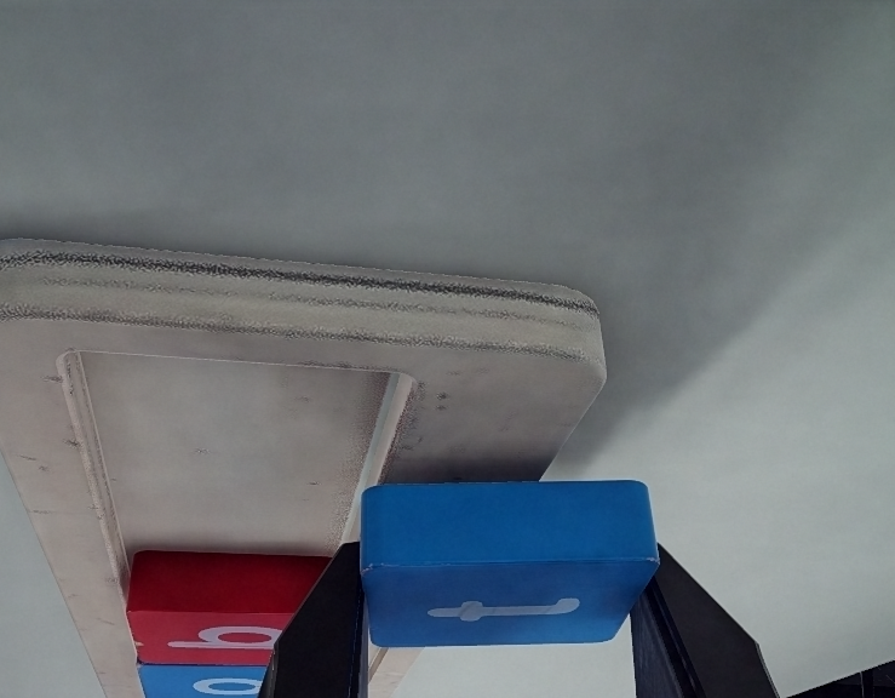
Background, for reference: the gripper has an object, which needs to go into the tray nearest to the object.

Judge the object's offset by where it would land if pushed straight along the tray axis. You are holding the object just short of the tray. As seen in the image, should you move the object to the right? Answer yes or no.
No
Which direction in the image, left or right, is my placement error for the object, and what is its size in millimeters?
Right, 32.1 mm
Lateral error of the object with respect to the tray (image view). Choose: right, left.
Right
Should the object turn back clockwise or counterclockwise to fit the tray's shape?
clockwise
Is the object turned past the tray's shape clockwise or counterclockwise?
counterclockwise
